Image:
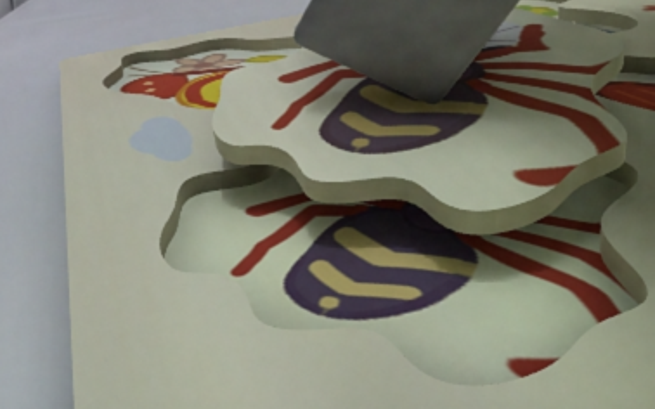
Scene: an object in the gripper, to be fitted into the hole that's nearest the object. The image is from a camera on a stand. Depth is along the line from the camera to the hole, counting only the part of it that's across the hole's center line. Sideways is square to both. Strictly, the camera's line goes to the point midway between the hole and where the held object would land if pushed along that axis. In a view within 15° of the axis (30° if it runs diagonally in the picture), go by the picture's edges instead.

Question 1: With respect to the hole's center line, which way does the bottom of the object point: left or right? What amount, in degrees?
0°

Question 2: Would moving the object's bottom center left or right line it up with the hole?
Left

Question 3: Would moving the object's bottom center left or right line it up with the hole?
Left

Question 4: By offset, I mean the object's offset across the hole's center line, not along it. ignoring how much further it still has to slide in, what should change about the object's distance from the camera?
make it closer

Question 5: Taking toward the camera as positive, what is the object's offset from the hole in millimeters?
-20.1 mm

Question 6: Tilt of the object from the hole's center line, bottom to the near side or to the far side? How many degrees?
8° to the far side

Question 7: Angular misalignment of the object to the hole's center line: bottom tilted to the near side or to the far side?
Far side

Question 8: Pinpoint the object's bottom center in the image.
(416, 99)

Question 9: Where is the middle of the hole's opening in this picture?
(394, 201)

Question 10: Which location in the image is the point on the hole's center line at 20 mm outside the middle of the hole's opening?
(386, 65)

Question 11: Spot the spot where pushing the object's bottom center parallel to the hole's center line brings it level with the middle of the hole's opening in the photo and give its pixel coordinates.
(418, 142)
